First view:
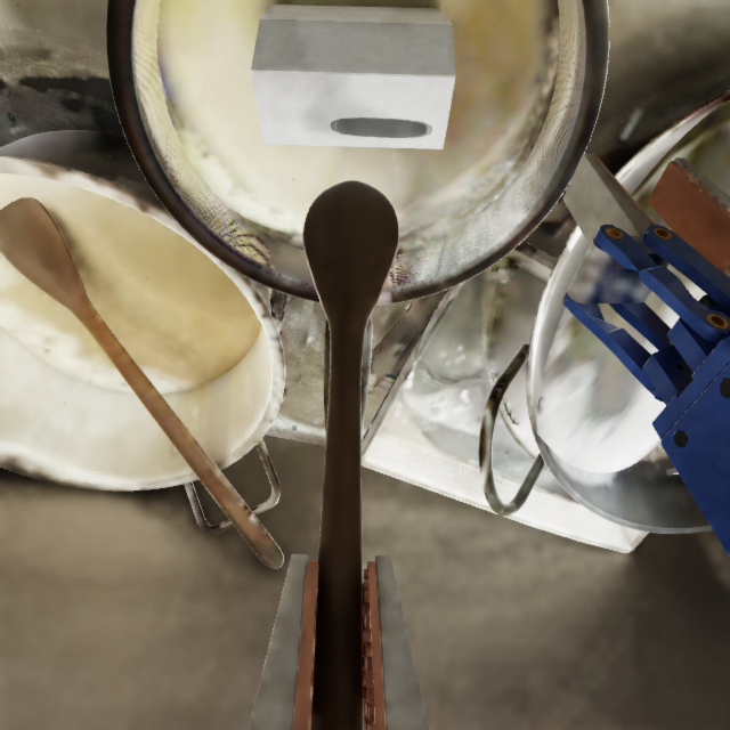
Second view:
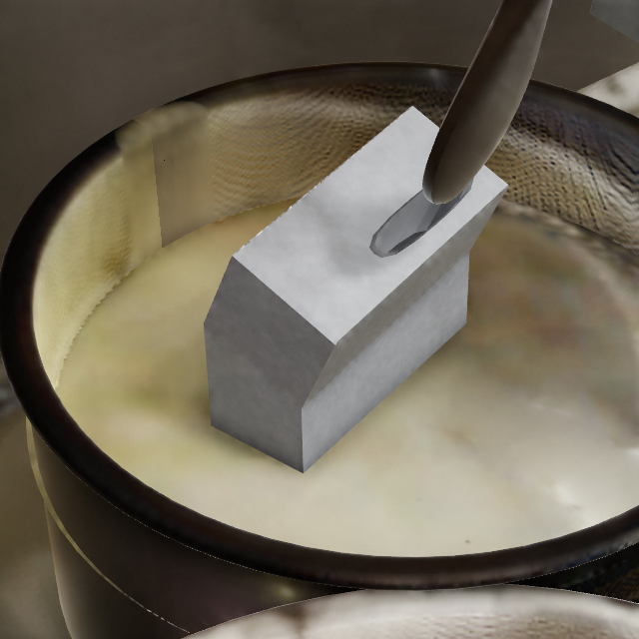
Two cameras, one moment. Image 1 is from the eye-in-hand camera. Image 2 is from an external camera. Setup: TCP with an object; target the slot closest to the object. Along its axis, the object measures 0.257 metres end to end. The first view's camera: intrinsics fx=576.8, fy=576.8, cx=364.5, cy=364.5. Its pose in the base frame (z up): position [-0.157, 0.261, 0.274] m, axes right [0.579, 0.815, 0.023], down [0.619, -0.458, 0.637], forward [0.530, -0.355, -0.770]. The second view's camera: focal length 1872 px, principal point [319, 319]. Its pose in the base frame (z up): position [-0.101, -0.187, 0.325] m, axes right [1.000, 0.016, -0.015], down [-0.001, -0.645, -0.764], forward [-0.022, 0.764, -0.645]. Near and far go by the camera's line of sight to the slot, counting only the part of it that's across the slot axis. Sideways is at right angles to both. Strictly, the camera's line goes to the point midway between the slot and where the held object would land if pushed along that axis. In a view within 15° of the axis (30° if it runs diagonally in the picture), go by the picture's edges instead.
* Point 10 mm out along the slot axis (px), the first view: [381, 144]
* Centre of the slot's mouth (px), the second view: [422, 211]
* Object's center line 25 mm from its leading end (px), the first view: [352, 226]
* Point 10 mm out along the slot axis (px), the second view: [434, 190]
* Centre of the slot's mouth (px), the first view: [381, 128]
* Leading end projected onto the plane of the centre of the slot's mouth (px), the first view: [355, 140]
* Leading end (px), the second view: [449, 192]
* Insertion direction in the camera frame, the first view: [0.02, -0.89, 0.46]
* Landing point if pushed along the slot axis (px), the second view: [417, 249]
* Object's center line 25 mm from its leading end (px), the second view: [476, 127]
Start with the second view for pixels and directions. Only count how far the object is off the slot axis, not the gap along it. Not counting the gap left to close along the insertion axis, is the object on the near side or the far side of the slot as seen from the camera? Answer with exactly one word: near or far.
near
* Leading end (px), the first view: [353, 183]
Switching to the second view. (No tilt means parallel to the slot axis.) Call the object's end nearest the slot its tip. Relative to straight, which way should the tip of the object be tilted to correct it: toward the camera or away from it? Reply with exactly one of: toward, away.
away
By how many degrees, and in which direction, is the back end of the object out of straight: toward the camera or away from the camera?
2.2°, away from the camera
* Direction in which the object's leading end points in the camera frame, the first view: [0.01, -0.84, 0.54]
